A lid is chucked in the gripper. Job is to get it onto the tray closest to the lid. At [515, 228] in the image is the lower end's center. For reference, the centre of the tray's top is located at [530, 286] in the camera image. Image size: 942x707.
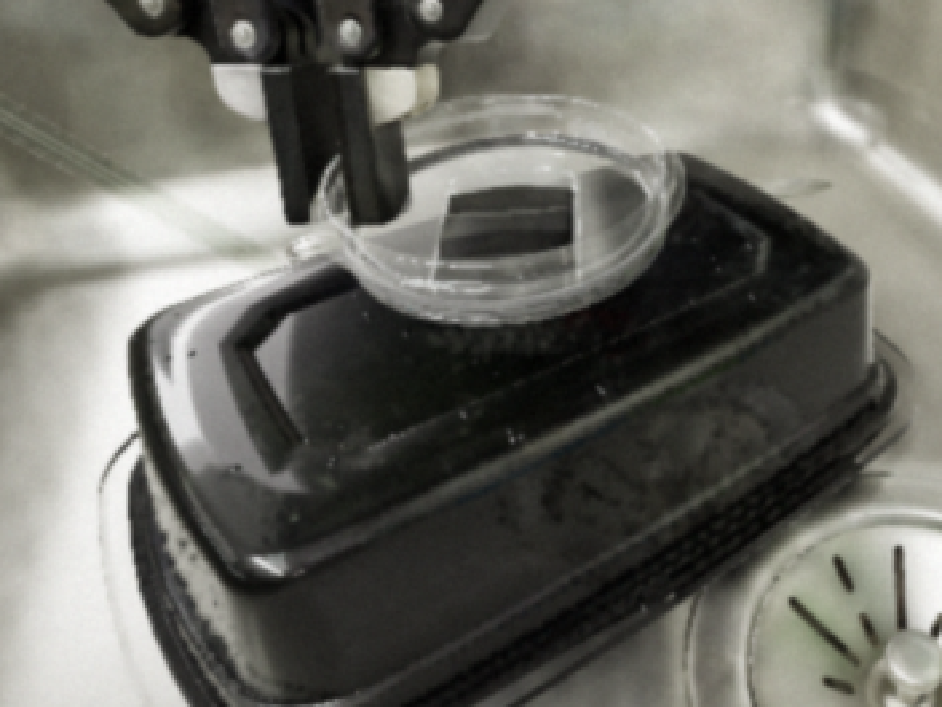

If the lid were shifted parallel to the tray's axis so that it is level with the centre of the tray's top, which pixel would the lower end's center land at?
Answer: [525, 286]

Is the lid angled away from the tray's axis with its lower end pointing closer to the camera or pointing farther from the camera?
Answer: farther

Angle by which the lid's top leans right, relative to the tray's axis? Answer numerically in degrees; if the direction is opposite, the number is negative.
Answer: -1

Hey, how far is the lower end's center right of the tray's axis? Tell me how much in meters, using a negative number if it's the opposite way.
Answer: -0.0013

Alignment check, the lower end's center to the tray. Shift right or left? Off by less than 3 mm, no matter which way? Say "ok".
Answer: ok
